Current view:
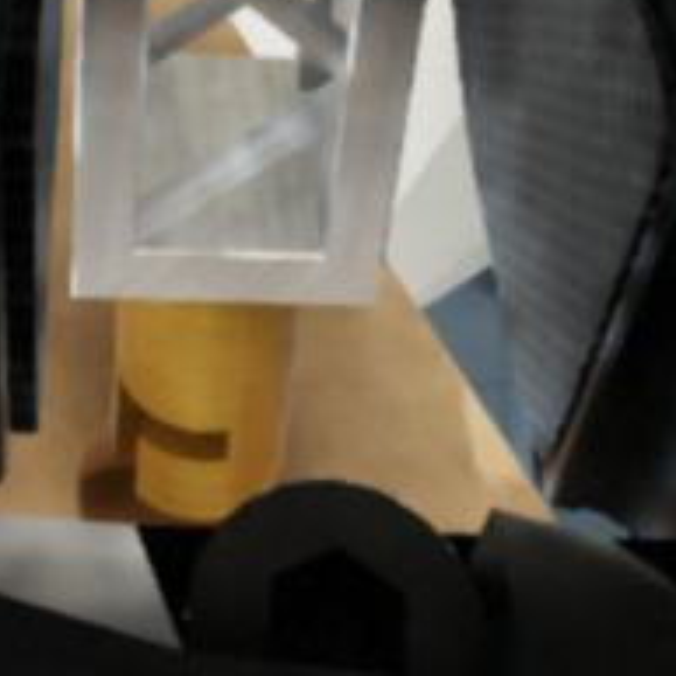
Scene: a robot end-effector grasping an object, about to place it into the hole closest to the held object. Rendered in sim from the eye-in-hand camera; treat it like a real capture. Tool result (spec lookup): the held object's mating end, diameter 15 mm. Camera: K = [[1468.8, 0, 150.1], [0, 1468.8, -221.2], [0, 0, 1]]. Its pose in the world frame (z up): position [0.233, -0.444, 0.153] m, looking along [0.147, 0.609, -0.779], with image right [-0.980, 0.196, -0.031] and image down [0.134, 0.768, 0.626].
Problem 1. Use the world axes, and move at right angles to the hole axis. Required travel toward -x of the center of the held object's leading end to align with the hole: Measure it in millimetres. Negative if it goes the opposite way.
-0.1

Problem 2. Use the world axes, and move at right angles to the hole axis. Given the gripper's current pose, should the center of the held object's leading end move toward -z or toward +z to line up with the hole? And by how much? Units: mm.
2.2 mm +z

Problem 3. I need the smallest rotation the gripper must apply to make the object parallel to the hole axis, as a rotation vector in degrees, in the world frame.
[-9, 5, -13]

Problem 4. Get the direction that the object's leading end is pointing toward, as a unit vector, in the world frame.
[0.23, 0.96, 0.18]

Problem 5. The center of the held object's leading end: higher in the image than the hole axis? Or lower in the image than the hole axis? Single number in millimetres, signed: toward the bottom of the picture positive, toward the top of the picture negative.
-2.2

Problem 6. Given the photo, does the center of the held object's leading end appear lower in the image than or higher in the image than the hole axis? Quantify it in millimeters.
2.2 mm higher

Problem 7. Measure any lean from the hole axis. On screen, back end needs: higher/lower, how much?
Lower, 11°

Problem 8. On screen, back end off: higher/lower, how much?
Higher, 11°

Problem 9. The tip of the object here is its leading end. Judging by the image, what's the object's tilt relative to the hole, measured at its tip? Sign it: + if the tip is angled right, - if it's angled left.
13°

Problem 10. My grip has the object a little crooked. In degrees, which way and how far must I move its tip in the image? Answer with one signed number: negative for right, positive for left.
13°
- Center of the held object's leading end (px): x=196, y=447
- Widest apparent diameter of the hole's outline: 221 px
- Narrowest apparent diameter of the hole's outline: 190 px
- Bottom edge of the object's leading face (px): x=200, y=526
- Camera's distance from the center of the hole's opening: 14.5 cm
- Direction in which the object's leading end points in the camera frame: [-0.04, 0.88, 0.48]
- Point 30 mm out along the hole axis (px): x=289, y=321
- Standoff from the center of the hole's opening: 5.0 mm
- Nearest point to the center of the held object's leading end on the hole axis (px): x=194, y=472
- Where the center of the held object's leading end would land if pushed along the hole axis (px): x=180, y=473
